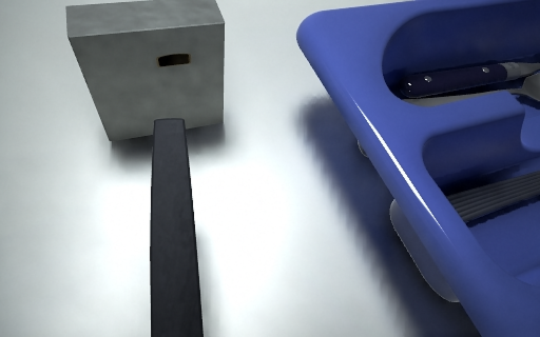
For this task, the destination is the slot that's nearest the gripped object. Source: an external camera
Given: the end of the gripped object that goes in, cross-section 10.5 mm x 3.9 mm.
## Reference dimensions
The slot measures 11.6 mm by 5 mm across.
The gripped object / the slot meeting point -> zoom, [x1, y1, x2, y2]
[10, 20, 230, 240]
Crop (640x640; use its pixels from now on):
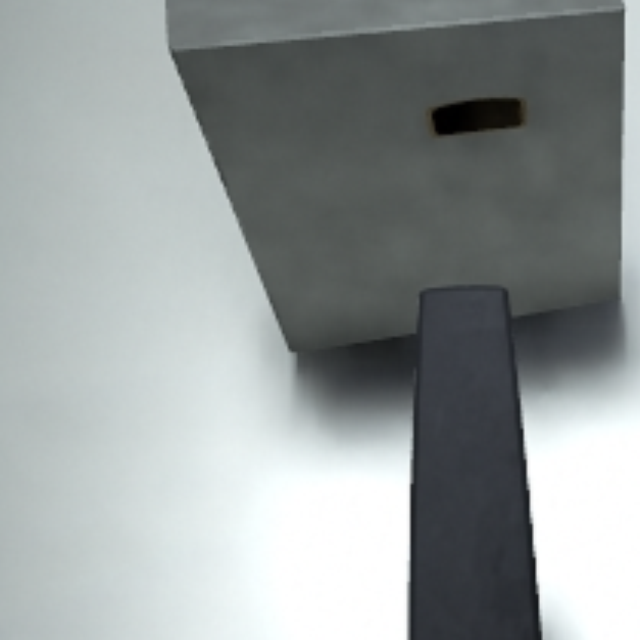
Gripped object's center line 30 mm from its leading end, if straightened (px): (518, 515)
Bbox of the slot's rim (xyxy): [431, 98, 522, 135]
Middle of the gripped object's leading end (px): (464, 287)
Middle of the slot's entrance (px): (477, 115)
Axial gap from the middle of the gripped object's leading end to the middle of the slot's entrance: 32.8 mm
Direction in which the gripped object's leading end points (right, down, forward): [-0.14, -0.91, 0.40]
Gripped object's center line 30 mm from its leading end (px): (472, 544)
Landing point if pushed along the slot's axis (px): (419, 99)
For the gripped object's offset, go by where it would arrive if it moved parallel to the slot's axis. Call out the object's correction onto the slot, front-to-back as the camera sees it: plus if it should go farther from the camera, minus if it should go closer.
+4.1 mm
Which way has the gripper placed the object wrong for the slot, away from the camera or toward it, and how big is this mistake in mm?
Toward the camera, 4.1 mm.
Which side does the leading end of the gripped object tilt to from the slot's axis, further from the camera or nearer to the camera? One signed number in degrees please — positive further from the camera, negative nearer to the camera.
-9.3
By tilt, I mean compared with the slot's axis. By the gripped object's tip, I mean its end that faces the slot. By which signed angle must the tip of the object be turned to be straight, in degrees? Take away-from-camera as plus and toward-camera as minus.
+9.3°
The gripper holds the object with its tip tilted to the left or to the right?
The tip is tilted to the right.
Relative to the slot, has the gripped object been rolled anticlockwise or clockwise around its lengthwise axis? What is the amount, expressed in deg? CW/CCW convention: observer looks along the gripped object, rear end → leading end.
Clockwise, 0.1 degrees
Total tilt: 13.5 degrees
